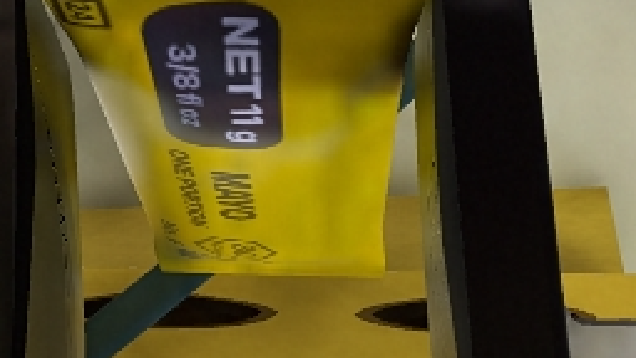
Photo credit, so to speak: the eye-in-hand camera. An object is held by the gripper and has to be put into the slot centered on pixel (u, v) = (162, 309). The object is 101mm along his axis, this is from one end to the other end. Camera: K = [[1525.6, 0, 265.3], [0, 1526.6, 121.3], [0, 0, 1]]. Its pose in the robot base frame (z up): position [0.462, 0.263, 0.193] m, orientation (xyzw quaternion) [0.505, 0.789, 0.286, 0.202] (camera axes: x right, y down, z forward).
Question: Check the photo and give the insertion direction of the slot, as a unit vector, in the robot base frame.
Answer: [0.71, 0.44, -0.54]
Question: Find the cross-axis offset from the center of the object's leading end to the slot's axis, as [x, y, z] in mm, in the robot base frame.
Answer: [10.2, -17.8, -1.1]
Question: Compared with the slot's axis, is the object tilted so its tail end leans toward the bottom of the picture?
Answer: No
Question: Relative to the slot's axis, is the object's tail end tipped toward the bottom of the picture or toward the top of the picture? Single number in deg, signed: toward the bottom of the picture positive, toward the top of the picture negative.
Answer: -3
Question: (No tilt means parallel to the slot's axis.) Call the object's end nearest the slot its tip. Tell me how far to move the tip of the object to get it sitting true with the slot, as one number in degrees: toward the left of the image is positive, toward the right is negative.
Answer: -6°
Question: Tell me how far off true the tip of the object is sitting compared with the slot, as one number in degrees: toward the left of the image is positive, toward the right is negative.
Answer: 6°
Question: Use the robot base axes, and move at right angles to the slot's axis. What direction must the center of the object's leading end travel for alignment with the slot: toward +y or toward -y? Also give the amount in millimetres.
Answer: 17.8 mm -y
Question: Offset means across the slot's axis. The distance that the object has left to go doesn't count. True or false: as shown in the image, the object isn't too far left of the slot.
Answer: True
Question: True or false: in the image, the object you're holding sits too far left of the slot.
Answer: False
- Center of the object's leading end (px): (272, 273)
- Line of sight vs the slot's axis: 14 degrees
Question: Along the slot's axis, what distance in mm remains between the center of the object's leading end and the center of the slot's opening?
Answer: Can't tell exactly when looking along the axis: probably 26 to 50 mm. A side view would settle it.
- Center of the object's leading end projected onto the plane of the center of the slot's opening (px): (296, 308)
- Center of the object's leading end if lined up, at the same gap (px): (120, 274)
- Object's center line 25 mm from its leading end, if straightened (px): (245, 234)
